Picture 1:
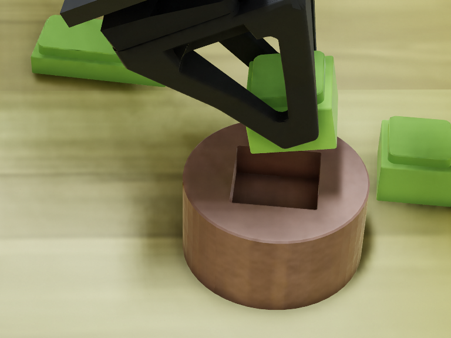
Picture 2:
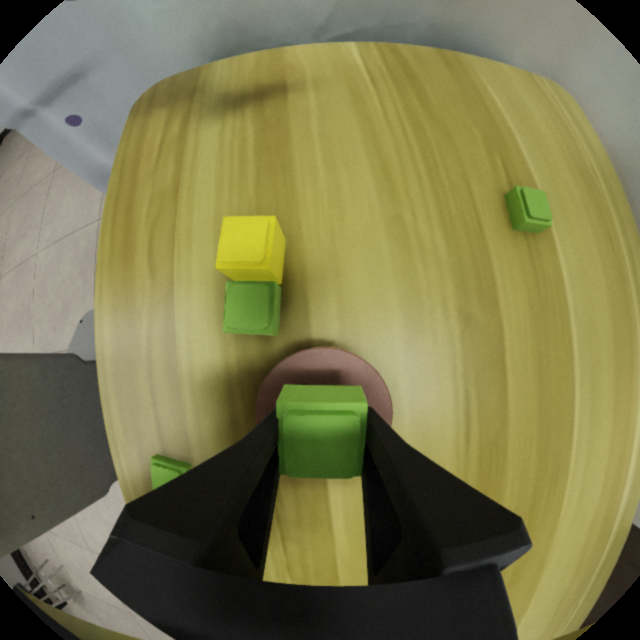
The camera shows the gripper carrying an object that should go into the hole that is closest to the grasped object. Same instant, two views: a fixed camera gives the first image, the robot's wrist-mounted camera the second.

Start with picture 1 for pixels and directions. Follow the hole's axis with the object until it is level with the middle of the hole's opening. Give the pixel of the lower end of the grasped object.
(291, 177)
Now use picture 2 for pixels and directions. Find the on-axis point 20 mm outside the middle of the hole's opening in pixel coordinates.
(322, 428)
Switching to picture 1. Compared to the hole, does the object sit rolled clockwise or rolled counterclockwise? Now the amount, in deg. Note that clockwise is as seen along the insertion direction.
1 degree counterclockwise
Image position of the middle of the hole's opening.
(276, 176)
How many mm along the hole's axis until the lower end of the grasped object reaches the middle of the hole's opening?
27 mm
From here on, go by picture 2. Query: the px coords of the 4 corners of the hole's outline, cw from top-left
(292, 383), (357, 386), (354, 447), (290, 444)
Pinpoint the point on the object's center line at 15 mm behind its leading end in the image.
(321, 437)
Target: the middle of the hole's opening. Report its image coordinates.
(323, 416)
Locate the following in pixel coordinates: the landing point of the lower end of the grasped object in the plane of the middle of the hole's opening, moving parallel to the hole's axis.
(323, 406)
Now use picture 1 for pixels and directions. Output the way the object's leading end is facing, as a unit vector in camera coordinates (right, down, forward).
[0.15, 0.74, 0.65]
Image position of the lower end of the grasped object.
(295, 123)
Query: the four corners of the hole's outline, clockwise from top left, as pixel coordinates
(237, 145), (321, 152), (317, 210), (228, 202)
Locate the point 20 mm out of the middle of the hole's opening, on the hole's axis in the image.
(278, 137)
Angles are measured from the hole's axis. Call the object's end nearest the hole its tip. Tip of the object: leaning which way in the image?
Right
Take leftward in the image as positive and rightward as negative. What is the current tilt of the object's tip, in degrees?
-10°
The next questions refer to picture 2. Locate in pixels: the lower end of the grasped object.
(322, 420)
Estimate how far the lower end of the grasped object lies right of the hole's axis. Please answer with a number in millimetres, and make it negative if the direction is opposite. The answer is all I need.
0
